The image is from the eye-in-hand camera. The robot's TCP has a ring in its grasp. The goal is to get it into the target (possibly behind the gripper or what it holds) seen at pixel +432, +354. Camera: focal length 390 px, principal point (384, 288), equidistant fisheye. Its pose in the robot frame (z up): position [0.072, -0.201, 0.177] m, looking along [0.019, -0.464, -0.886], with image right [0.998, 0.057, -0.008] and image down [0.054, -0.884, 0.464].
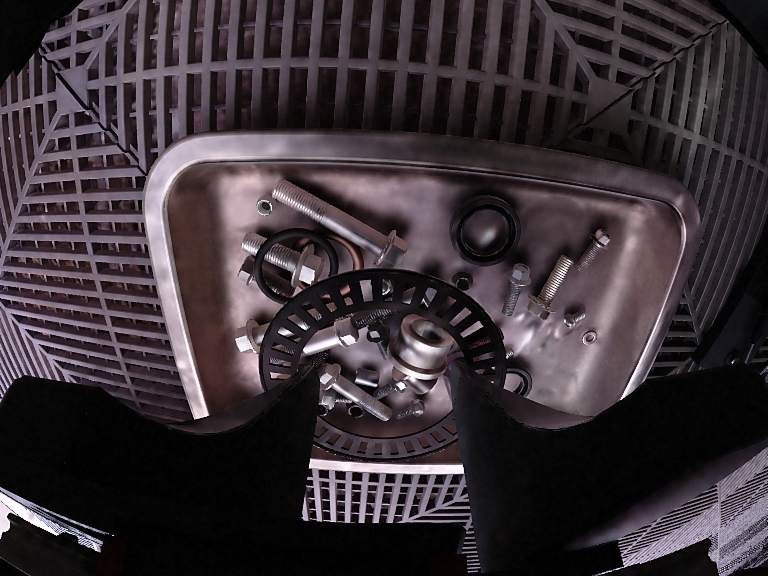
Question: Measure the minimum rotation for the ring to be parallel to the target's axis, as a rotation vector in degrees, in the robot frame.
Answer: [1, 0, 0]

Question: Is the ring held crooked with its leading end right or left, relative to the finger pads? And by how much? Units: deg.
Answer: Can't tell exactly from this view: somewhere between 16 degrees left and 18 degrees right. I'd look again from closer, or from another side.

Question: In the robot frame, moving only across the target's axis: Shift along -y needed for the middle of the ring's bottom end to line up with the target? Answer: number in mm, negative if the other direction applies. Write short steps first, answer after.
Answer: Move right ≈ 21.5 mm, along [0.99, 0.15, 0.00]
Move farther from the camera ≈ 12.4 mm, along [0.15, -0.99, 0.00]
y: 21.5 × 0.15 + 12.4 × -0.99 = -9.1 mm
Final answer: 9.1

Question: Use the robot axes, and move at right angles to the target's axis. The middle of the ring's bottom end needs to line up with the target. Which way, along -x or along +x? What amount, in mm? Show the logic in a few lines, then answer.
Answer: Move right ≈ 21.5 mm, along [0.99, 0.15, 0.00]
Move farther from the camera ≈ 12.4 mm, along [0.15, -0.99, 0.00]
x: 21.5 × 0.99 + 12.4 × 0.15 = 23.1 mm
Final answer: +x, 23.1 mm

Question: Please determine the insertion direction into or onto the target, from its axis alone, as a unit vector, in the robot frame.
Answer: [0.00, 0.00, -1.00]

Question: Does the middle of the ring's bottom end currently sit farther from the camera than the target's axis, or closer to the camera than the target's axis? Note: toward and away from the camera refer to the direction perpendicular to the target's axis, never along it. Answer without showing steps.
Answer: closer

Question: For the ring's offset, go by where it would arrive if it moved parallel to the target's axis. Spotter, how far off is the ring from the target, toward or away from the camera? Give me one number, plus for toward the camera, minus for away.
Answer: +12.4 mm
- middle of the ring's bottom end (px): (382, 381)
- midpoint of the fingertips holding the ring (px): (382, 360)
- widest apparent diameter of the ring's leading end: 244 px
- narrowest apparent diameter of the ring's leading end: 190 px
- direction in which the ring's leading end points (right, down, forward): [0.01, -0.45, 0.89]
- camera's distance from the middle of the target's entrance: 18.0 cm
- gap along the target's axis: 30.4 mm
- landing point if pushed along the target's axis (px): (383, 336)
